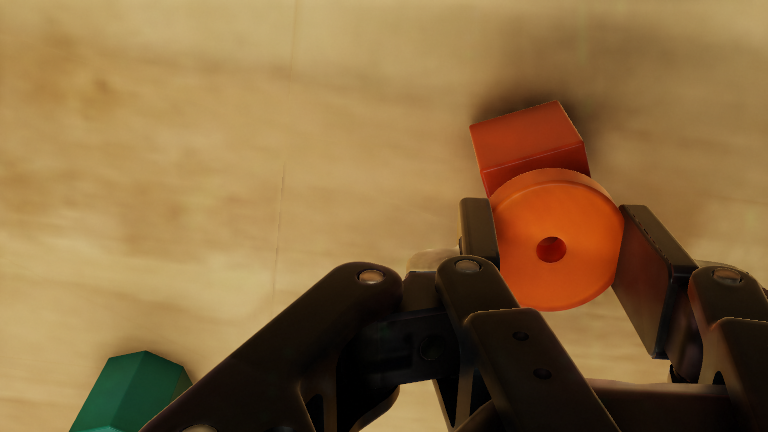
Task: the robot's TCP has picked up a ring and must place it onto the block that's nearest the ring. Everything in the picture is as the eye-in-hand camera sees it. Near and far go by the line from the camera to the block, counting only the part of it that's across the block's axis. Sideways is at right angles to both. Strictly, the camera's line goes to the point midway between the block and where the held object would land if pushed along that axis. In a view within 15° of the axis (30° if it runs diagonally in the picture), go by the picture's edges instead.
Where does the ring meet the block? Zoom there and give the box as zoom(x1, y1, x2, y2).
zoom(410, 110, 640, 340)
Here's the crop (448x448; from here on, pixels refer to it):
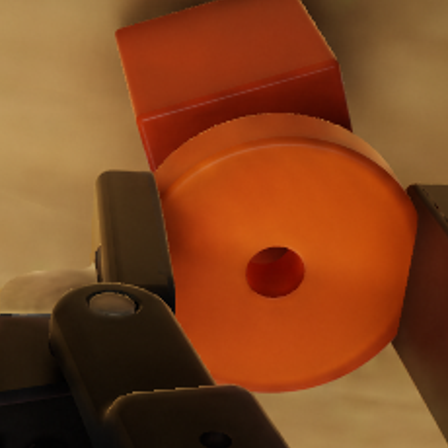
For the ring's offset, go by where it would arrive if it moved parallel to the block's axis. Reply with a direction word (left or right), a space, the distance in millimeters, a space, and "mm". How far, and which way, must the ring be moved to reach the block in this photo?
right 2 mm
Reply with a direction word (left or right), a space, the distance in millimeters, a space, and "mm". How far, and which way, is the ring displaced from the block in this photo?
left 2 mm
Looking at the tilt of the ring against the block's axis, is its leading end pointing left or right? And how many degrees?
right, 1 degree
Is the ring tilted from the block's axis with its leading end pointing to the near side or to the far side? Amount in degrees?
far side, 7 degrees
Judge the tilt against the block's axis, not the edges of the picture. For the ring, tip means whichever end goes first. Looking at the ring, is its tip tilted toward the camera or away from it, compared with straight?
away
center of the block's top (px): (261, 191)
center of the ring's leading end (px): (266, 239)
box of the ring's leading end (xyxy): [128, 110, 406, 357]
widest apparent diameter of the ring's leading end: 281 px
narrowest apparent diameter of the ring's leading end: 243 px
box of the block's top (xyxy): [134, 59, 380, 308]
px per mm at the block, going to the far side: 6.0
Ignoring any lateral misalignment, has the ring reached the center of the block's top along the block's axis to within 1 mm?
no
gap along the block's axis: 9 mm
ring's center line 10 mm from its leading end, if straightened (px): (282, 280)
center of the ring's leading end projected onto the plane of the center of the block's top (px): (252, 205)
